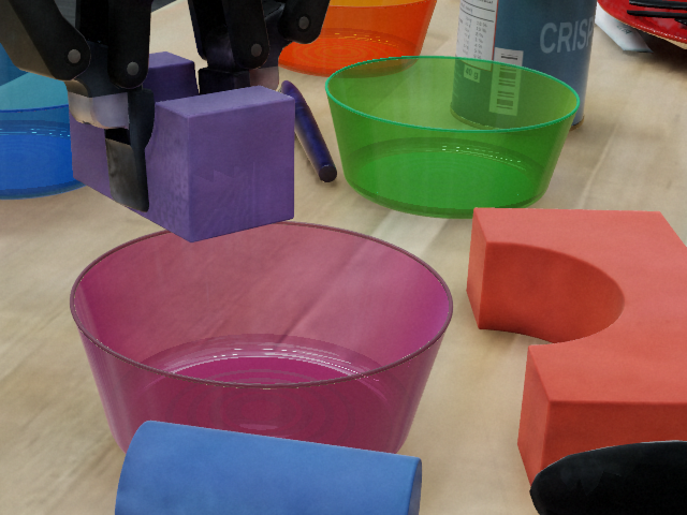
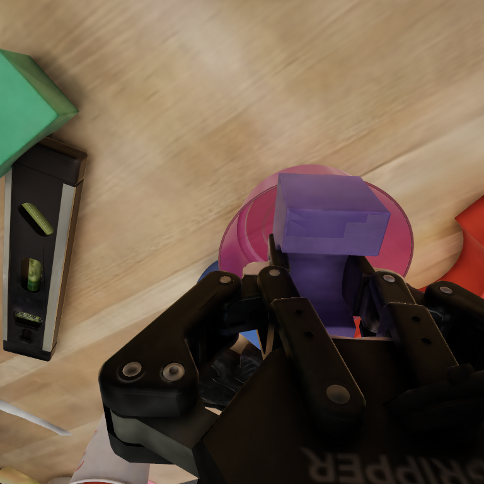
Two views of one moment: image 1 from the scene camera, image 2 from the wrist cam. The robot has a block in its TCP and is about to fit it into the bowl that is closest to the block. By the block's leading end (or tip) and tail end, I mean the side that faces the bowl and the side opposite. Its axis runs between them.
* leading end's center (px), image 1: [179, 198]
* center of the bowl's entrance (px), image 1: [263, 292]
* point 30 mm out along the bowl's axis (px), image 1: [264, 203]
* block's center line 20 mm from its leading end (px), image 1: [177, 137]
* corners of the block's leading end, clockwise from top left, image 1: [71, 178], [169, 159], [295, 220], [190, 245]
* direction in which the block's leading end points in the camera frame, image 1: [-0.02, 0.93, 0.37]
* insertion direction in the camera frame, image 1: [-0.04, 0.91, 0.41]
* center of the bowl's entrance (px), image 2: [313, 265]
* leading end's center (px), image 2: [307, 244]
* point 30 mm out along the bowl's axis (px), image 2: [322, 298]
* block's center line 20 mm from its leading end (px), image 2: [314, 267]
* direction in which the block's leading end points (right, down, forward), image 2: [0.01, -0.52, 0.86]
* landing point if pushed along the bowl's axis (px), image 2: [301, 221]
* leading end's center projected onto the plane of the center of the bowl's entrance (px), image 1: [179, 265]
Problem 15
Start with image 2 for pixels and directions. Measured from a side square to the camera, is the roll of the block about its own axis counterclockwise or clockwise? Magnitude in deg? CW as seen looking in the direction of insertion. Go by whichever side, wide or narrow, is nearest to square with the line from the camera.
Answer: 22° clockwise
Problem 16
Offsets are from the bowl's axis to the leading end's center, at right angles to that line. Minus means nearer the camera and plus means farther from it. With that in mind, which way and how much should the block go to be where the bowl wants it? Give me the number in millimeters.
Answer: +33 mm
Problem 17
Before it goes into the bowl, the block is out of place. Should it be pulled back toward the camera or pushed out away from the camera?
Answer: Pushed out
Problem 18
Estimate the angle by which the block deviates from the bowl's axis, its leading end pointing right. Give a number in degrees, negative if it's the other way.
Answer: -1
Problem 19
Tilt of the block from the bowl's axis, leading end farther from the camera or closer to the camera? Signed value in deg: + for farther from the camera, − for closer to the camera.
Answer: 3
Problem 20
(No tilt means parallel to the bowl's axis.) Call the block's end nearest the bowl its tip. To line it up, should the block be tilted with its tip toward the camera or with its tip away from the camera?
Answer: Tilt it 3° with its tip toward the camera.
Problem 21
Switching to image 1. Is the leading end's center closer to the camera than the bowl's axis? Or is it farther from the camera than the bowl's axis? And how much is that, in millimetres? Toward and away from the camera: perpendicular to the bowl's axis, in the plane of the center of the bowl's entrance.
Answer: 20 mm farther
